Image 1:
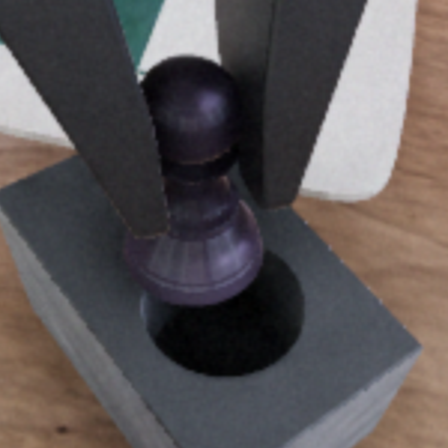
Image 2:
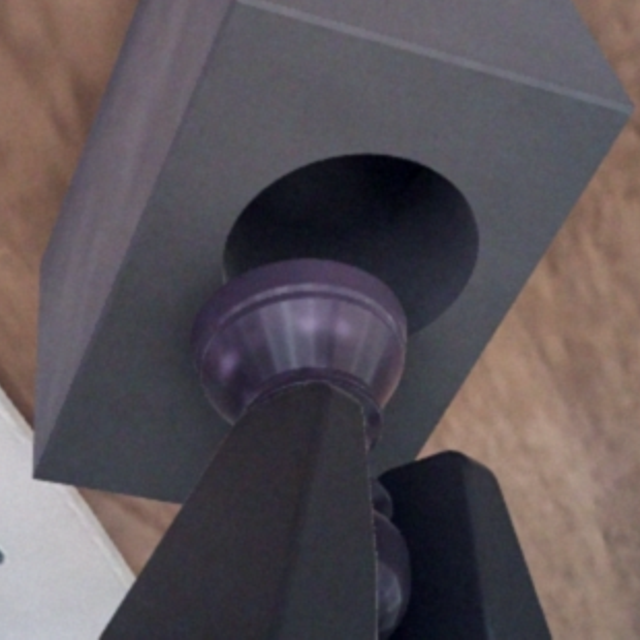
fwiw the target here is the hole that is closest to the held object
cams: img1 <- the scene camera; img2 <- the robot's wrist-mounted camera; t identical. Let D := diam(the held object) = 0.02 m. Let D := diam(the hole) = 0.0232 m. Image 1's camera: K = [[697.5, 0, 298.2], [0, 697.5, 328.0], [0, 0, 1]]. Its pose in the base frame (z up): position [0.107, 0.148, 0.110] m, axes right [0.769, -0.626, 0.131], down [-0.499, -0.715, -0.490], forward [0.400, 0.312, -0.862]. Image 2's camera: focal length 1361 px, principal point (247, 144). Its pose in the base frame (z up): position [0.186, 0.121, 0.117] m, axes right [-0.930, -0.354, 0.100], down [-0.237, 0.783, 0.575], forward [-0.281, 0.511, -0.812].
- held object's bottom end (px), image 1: (194, 250)
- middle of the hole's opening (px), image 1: (224, 303)
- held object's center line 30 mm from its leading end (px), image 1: (188, 78)
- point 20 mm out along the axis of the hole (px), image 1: (231, 214)
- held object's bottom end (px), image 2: (298, 337)
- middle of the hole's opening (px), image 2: (351, 259)
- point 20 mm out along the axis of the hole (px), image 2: (392, 425)
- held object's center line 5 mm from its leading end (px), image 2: (303, 377)
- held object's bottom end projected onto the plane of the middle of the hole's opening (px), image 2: (297, 331)
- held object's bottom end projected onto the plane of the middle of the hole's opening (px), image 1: (194, 253)
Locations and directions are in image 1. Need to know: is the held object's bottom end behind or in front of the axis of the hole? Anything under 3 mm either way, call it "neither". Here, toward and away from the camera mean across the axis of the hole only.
behind
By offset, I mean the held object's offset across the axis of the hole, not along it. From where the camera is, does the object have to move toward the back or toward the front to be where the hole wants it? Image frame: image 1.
front
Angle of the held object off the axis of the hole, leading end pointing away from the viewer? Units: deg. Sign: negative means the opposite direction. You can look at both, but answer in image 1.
-2.8
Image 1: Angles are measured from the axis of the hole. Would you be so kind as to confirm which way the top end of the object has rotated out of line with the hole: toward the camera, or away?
Away
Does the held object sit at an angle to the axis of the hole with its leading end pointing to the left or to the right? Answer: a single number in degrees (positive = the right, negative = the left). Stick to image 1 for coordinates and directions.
1.4
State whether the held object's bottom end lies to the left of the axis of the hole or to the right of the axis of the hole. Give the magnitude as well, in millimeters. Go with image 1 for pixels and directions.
left, 4.6 mm
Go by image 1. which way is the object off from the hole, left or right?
left
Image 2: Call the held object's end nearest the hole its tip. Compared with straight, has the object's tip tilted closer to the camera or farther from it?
Closer to the camera.
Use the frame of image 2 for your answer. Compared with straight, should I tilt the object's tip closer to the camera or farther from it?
Farther from the camera.
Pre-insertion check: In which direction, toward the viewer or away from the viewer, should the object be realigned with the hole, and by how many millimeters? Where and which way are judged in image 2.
Toward the viewer, 7.3 mm
